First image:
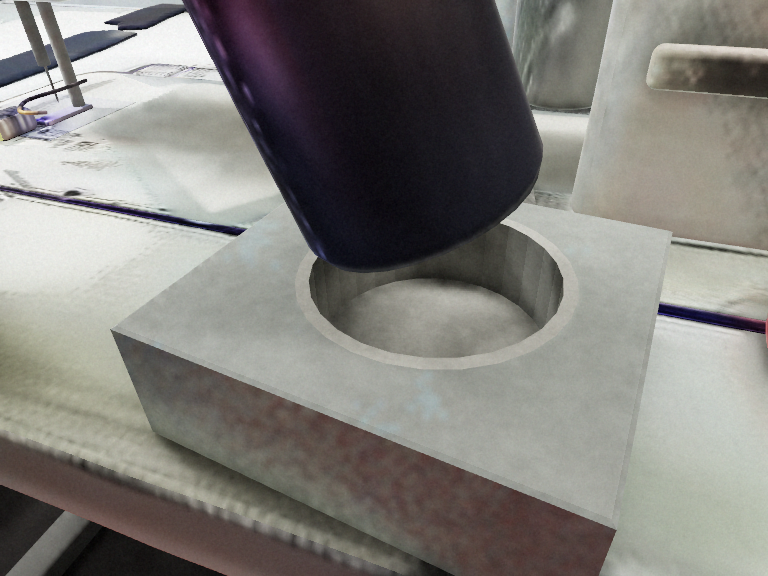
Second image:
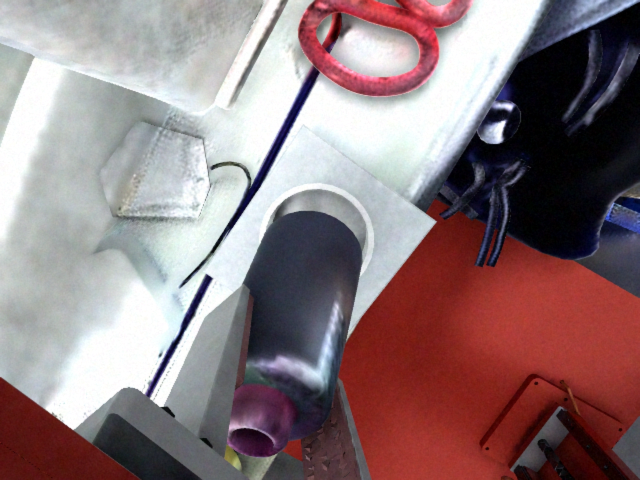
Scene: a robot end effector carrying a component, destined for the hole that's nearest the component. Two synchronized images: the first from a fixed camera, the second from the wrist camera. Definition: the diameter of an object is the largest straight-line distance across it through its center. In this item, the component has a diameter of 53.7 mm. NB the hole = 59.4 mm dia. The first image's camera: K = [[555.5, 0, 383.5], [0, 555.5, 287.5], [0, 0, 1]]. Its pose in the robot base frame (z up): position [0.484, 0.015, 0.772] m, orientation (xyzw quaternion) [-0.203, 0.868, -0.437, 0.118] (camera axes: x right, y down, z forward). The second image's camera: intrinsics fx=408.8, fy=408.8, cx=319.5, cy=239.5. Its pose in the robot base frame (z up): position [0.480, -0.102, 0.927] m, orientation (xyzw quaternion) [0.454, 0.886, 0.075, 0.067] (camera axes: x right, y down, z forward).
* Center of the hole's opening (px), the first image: (434, 271)
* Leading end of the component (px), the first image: (425, 202)
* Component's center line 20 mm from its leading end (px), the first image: (389, 119)
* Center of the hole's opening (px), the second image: (316, 241)
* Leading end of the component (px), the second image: (312, 251)
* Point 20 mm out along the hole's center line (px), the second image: (314, 248)
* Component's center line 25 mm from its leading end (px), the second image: (303, 280)
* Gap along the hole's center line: 17.9 mm
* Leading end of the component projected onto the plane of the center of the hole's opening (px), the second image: (314, 244)
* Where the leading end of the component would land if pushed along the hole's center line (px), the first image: (423, 270)

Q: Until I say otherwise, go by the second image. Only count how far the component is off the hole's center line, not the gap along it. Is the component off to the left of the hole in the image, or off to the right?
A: It's off to the left.

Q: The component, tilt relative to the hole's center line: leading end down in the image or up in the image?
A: Up

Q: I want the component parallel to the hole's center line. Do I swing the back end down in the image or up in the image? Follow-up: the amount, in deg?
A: 21° up

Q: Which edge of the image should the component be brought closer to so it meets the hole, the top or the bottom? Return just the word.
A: top

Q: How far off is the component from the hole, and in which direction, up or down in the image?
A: 2.3 mm down

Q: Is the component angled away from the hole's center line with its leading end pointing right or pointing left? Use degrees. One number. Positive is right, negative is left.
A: +6

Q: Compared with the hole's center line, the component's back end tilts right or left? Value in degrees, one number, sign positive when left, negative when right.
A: +6
